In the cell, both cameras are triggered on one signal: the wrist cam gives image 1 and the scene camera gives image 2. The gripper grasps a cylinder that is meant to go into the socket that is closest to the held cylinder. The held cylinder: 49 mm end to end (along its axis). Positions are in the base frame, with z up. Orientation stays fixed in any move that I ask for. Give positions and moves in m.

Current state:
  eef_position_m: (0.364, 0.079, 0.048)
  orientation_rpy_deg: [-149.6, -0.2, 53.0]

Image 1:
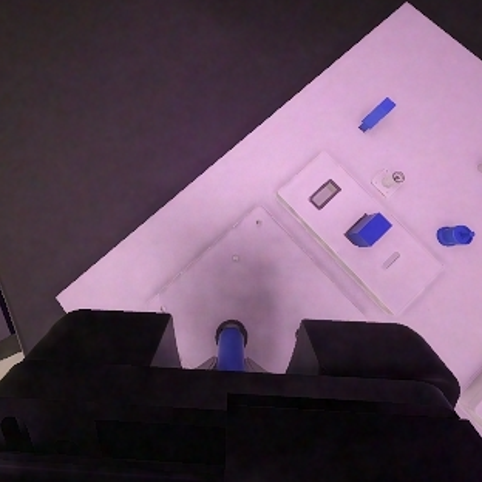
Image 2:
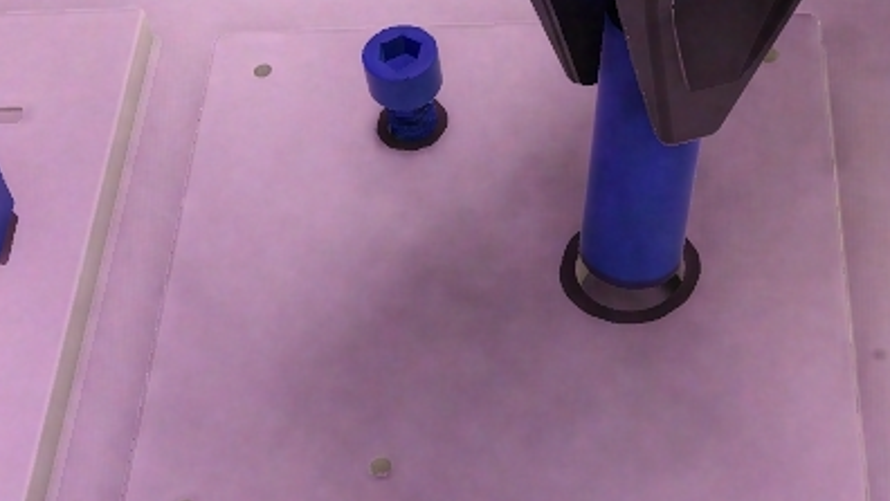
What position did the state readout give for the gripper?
(0.364, 0.079, 0.048)
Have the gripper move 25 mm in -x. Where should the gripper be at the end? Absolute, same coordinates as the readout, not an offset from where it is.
(0.339, 0.079, 0.048)
